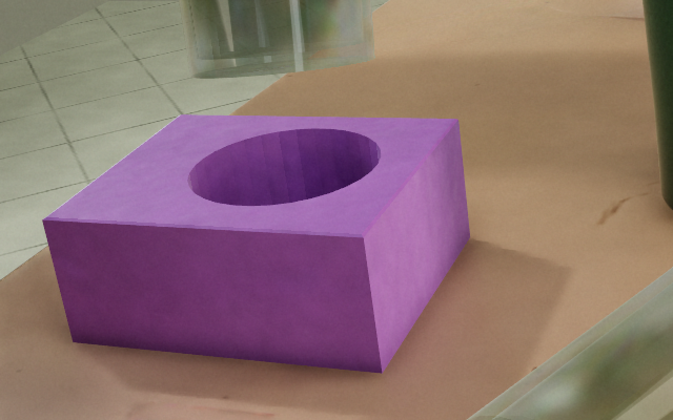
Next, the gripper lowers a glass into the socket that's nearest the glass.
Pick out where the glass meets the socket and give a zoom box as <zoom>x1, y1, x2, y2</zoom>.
<zoom>90, 0, 450, 360</zoom>
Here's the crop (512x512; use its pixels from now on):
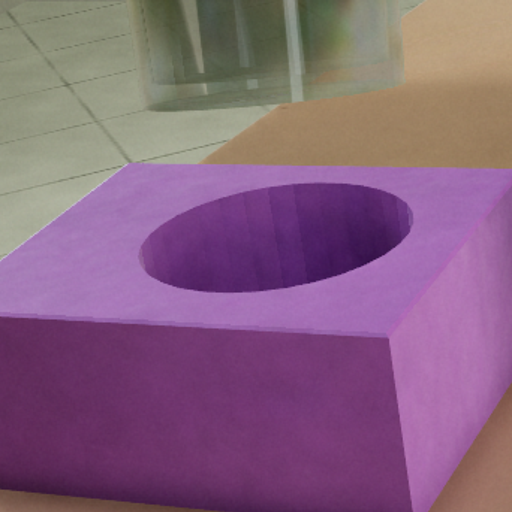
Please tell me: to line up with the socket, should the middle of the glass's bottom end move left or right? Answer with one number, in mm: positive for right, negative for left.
-4.8
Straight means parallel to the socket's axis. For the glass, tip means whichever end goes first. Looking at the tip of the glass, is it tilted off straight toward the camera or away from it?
Toward
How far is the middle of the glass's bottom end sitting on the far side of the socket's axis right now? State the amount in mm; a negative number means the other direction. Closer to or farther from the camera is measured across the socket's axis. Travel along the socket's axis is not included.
2.4
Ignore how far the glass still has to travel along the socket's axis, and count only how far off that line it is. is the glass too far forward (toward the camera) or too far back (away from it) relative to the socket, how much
too far back, 2.4 mm
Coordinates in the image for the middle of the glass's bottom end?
(274, 94)
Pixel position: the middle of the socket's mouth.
(275, 234)
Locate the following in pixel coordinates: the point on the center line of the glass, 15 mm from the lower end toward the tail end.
(267, 30)
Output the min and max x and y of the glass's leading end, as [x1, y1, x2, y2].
[142, 79, 405, 111]
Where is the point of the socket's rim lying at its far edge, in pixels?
(269, 187)
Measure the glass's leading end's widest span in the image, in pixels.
264 px
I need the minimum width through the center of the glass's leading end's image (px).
18 px
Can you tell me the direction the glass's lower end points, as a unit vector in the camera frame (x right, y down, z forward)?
[0.10, 0.98, 0.18]
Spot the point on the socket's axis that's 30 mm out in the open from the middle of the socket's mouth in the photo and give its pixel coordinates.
(256, 116)
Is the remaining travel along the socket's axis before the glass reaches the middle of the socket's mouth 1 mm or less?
No
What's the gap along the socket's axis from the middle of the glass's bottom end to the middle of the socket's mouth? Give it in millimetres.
33.9 mm
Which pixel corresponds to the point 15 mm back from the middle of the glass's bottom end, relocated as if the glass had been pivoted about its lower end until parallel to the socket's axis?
(264, 33)
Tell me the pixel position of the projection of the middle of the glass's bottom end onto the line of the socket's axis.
(254, 101)
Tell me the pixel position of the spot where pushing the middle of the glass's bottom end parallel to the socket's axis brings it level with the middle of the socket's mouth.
(294, 227)
